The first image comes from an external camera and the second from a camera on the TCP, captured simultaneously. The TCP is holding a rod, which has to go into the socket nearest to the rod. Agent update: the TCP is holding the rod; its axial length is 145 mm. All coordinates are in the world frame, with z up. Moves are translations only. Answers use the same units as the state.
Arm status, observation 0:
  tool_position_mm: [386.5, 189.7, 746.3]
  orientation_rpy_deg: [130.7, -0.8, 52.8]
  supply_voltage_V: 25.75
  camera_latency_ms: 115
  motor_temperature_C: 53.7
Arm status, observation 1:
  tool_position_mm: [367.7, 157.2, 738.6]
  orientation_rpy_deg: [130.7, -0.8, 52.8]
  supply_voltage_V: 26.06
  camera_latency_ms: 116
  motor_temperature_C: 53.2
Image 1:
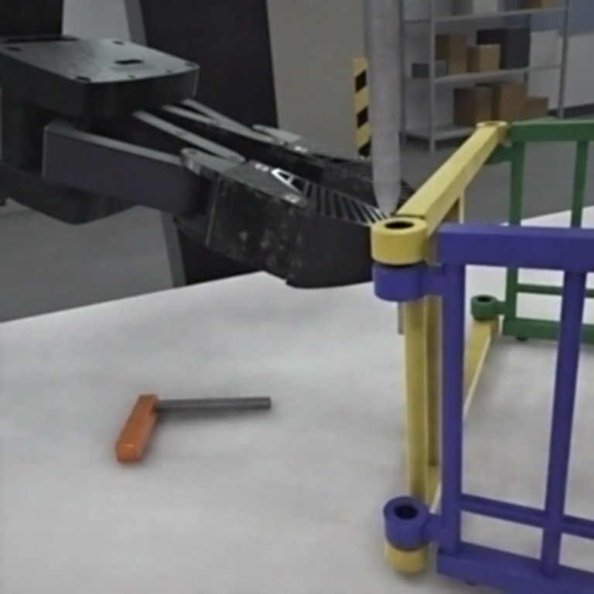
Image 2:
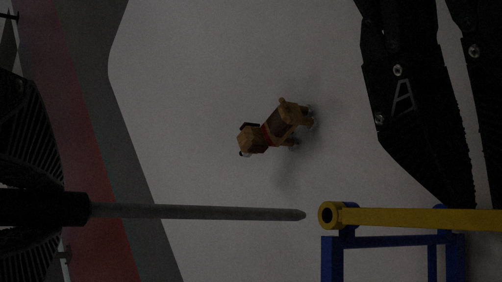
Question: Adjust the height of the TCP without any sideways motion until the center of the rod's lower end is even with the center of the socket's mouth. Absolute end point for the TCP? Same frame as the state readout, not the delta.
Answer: [367.7, 157.2, 732.4]

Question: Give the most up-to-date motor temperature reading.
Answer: 53.2 C
